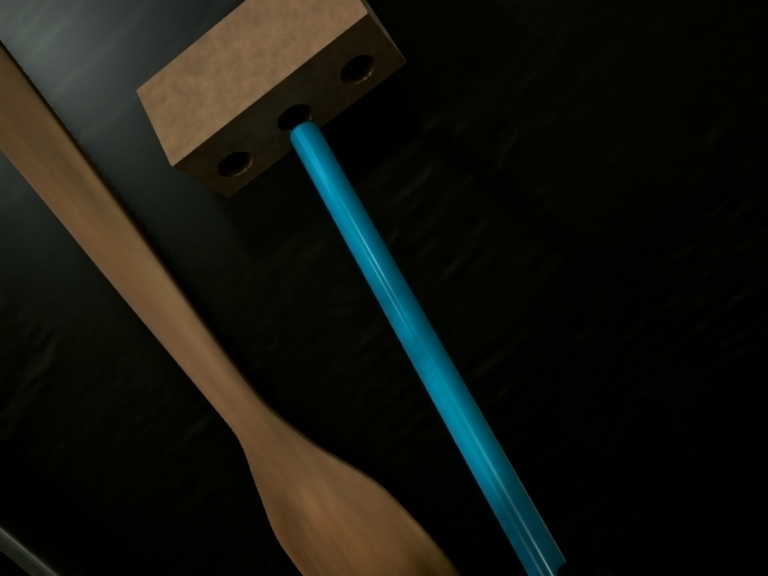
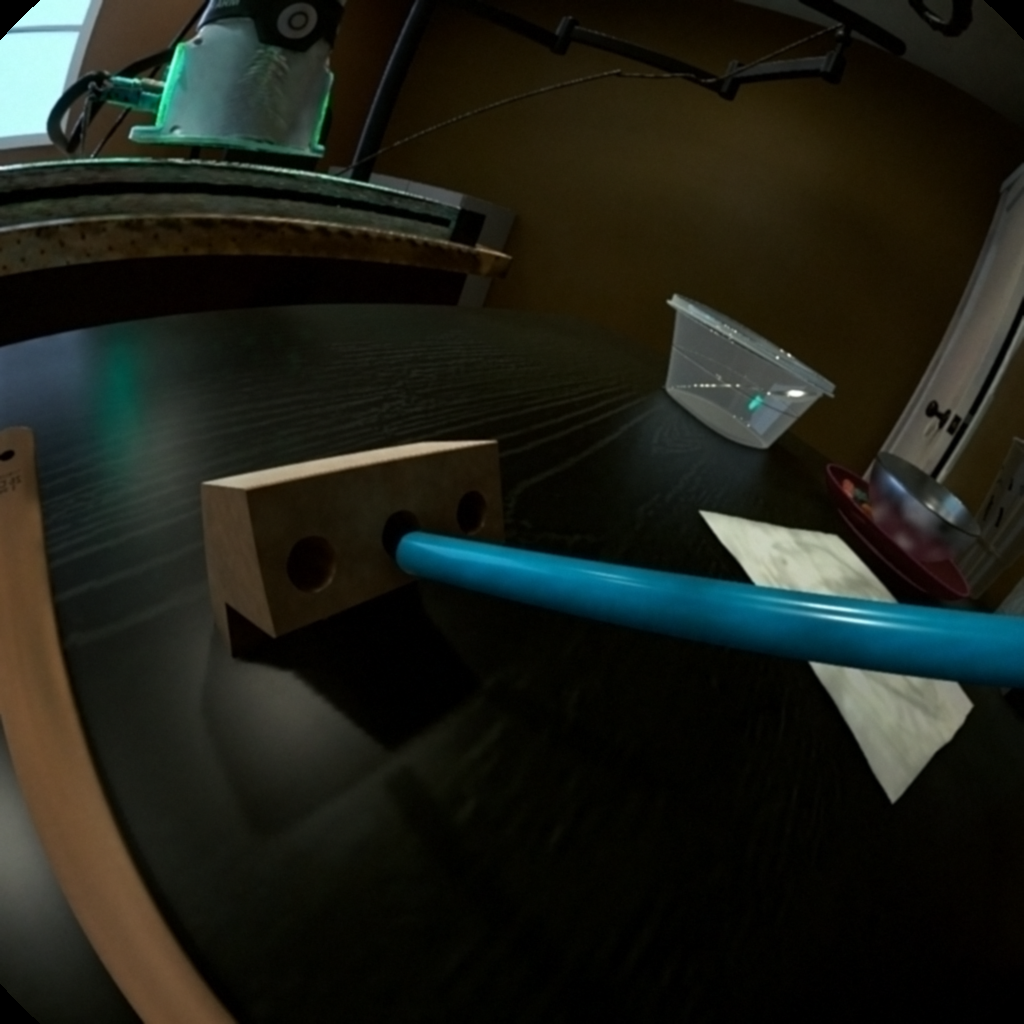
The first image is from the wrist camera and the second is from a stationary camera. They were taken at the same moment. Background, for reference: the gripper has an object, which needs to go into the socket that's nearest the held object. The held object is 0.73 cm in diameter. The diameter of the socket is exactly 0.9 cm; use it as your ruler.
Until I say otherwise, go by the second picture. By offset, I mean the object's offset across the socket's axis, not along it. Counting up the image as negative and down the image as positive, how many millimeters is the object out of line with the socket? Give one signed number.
+2.6 mm
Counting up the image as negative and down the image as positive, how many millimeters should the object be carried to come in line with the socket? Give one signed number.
-2.6 mm
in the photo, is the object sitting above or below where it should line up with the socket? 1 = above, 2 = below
2
